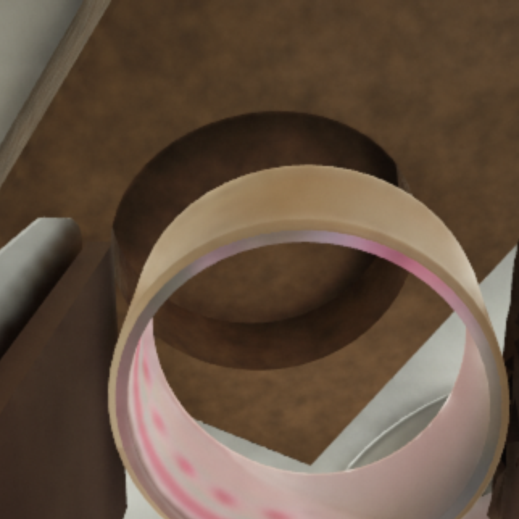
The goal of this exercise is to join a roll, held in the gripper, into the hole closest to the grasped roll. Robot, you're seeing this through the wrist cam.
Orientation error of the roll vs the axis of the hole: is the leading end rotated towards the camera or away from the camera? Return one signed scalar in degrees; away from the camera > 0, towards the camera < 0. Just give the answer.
+18

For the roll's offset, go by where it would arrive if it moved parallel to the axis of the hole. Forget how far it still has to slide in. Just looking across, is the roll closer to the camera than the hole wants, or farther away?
closer

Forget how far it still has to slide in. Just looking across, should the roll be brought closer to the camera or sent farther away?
farther away

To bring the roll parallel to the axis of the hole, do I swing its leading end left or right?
left
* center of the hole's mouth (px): (265, 254)
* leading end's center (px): (306, 337)
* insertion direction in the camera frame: [-0.14, -0.63, 0.76]
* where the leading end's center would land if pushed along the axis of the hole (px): (264, 174)
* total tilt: 19°
